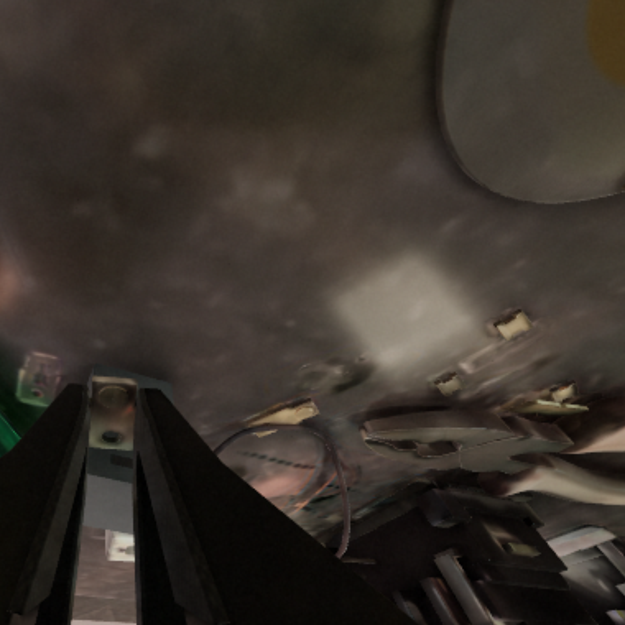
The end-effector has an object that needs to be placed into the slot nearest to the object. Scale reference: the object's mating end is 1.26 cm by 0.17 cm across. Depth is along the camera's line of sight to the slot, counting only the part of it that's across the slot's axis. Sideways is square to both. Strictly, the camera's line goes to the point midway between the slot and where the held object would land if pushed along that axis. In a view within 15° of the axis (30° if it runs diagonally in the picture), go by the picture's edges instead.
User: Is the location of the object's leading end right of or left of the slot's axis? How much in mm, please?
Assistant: 9 mm left
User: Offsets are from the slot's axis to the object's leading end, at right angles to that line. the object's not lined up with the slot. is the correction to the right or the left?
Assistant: to the right
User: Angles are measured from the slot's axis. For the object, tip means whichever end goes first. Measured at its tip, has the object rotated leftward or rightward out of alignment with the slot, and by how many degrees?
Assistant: Rightward, 13°
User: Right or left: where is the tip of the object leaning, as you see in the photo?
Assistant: right
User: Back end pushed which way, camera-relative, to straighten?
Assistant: Away from the camera.
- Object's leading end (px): x=110, y=446
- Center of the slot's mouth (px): x=136, y=464
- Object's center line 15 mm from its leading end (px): x=112, y=410
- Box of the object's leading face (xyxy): [86, 442, 133, 451]
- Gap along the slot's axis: 6 mm
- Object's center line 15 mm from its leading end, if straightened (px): x=129, y=412
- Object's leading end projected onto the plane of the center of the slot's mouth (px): x=103, y=458
